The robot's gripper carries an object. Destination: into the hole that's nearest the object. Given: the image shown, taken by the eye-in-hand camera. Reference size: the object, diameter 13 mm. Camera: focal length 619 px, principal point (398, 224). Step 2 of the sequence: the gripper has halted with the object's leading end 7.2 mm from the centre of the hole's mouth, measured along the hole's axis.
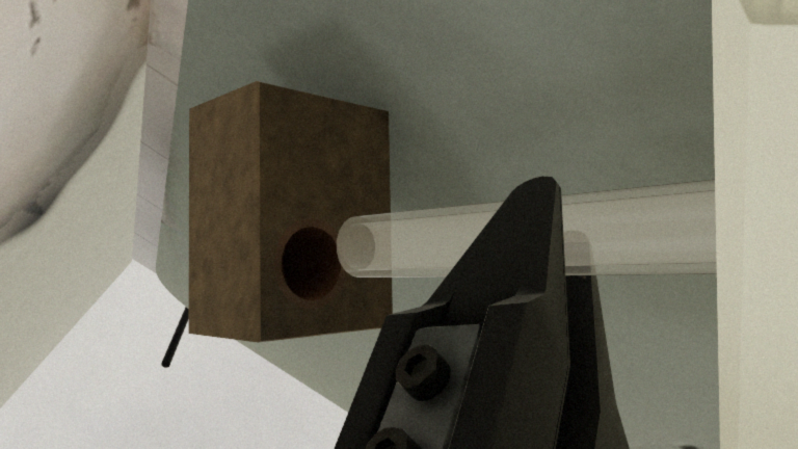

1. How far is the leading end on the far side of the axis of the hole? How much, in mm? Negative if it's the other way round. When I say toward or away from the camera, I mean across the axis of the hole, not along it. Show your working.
Leading end at (358, 246), hole at (312, 263)
Gap along the axis ≈ 7.2 mm
Pushed straight in, it lands at (337, 247)
Its miss has a component of 25.4 px to the far side
Scale that way ≈ 3.67 px/mm
Offset = 25.4 / 3.67 = 6.9 mm
Answer: +6.9

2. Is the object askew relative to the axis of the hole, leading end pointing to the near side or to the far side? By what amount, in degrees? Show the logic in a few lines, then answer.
If it were straight, the object would be seen about 41° from end-on
It's seen about 45° from end-on
Its back end leans 45 - 41 = 4° to the far side, so its leading end points to the near side
Answer: 4° to the near side

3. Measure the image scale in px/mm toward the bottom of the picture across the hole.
4.7

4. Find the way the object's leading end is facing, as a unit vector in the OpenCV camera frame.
[-0.75, 0.06, 0.66]

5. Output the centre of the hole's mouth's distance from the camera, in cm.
13.2 cm

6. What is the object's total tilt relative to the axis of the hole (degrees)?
3

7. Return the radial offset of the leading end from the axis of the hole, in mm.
7.6
